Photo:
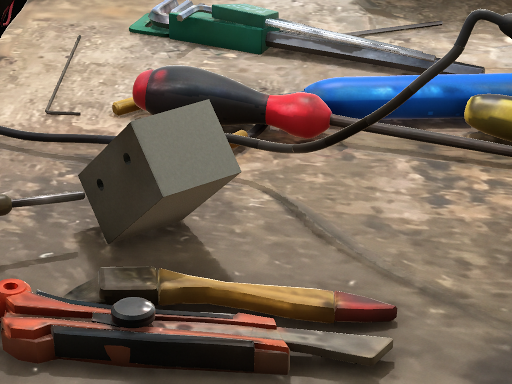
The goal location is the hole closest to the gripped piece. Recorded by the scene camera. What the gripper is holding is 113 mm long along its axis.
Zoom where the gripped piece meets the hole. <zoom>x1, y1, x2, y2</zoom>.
<zoom>20, 140, 120, 240</zoom>
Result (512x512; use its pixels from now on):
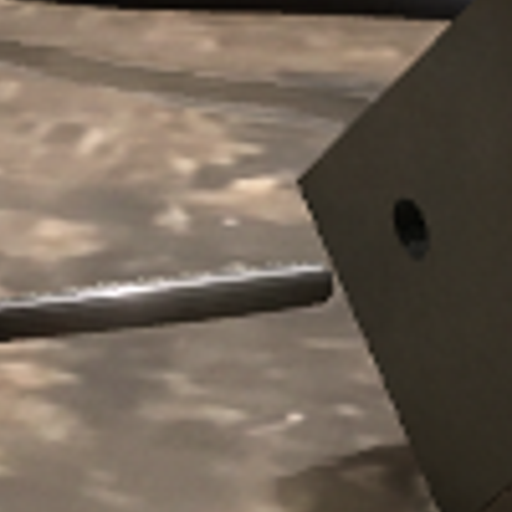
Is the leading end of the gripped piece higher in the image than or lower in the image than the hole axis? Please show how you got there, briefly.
Leading end at [329, 281], hole at [411, 228]
Gap along the axis ≈ 7.7 mm
Pushed straight in, it lands at [397, 260]
Its miss has a component of 26.7 px down in the image
Scale that way ≈ 10.25 px/mm
Offset = 26.7 / 10.25 = 2.6 mm
Answer: Lower
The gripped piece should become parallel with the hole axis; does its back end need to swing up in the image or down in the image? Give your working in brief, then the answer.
Leading end at [329, 281]
20 mm back along its center line: [131, 306]
If it were straight, that would be at [151, 336]
The difference has a component of 34.9 px up in the image
At about 10.41 px/mm, that's 34.9 / 10.41 = 3.4 mm
Its back end leans asin(3.4 / 20) = 10° that way, so its leading end points down in the image
Answer: Down
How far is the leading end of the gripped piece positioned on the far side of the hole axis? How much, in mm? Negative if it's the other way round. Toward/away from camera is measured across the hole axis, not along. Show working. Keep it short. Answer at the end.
Leading end at [329, 281], hole at [411, 228]
Gap along the axis ≈ 7.7 mm
Pushed straight in, it lands at [397, 260]
Its miss has a component of 22.6 px farther from the camera
Scale that way ≈ 4.73 px/mm
Offset = 22.6 / 4.73 = 4.8 mm
Answer: 4.8
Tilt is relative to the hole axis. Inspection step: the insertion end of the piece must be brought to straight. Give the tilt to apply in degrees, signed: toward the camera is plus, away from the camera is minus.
-10°
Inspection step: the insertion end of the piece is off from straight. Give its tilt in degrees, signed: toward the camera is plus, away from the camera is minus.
10°
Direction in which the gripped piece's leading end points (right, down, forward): [0.91, -0.12, 0.39]
